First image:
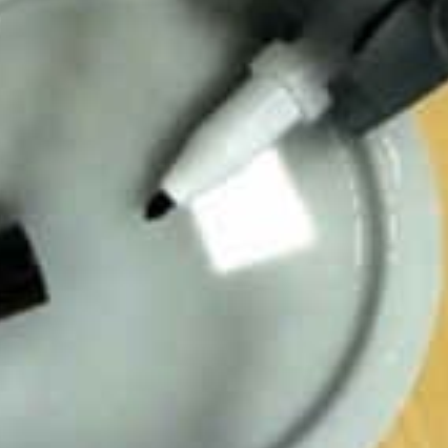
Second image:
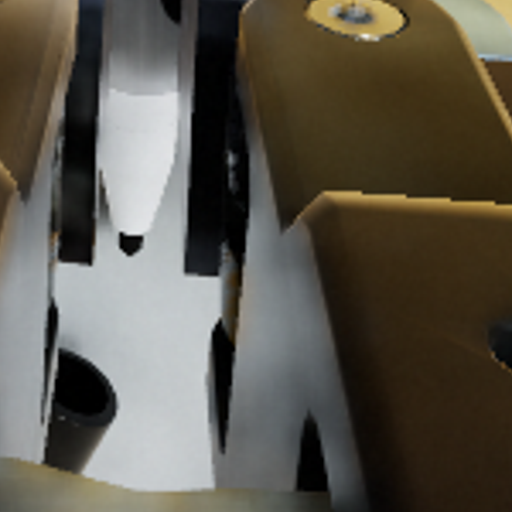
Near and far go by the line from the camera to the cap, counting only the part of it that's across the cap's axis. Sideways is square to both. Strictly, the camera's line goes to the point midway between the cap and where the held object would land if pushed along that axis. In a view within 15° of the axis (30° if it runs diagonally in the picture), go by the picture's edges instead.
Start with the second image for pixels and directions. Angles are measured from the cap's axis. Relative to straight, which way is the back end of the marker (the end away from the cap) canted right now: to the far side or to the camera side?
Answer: Camera side
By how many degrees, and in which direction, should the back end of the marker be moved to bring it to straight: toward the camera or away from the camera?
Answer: 11.4°, away from the camera
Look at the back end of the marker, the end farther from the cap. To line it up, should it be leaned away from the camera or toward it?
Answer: Away
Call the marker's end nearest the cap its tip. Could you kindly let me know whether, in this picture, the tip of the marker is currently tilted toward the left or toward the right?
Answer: The tip is tilted toward the right.
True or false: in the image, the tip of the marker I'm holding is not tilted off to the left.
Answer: True
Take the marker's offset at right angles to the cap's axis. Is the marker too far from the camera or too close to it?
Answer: Too far from the camera, by 3 mm.
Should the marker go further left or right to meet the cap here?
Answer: right
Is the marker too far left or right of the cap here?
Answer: left
